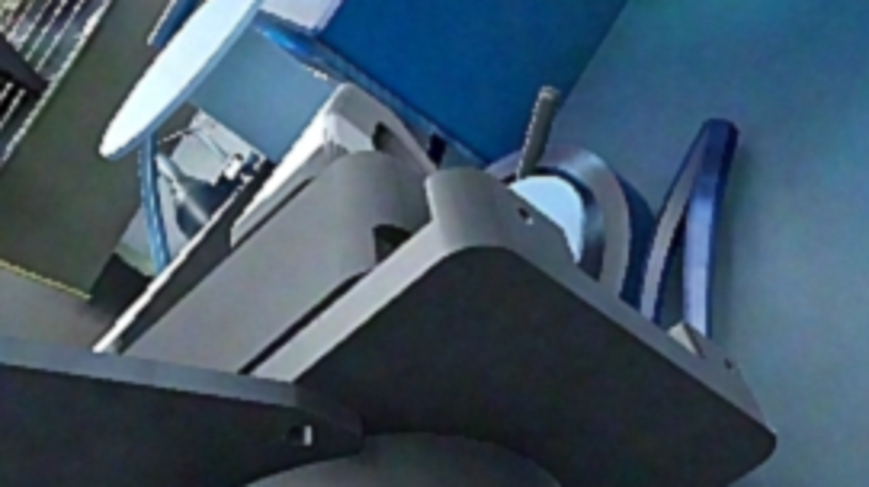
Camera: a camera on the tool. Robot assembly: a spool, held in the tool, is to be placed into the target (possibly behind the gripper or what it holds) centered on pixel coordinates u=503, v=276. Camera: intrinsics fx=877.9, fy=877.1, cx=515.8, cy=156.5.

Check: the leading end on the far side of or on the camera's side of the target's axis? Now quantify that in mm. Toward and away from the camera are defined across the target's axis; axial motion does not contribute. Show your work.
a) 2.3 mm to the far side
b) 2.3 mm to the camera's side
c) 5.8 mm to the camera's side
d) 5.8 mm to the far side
Leading end at [496, 272], target at [503, 276]
Gap along the axis ≈ 7.6 mm
Pushed straight in, it lands at [516, 284]
Its miss has a component of 15.4 px towards the camera
Scale that way ≈ 2.64 px/mm
Offset = 15.4 / 2.64 = 5.8 mm
Final answer: c
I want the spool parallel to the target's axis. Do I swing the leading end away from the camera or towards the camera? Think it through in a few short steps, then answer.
If it were straight, the spool would be seen about 49° from end-on
It's seen about 59° from end-on
Its back end leans 59 - 49 = 10° away from the camera, so its leading end points towards the camera
Final answer: Away
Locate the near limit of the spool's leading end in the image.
[555, 306]
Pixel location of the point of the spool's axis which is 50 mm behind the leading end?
[341, 153]
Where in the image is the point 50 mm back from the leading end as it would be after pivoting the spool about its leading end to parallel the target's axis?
[342, 177]
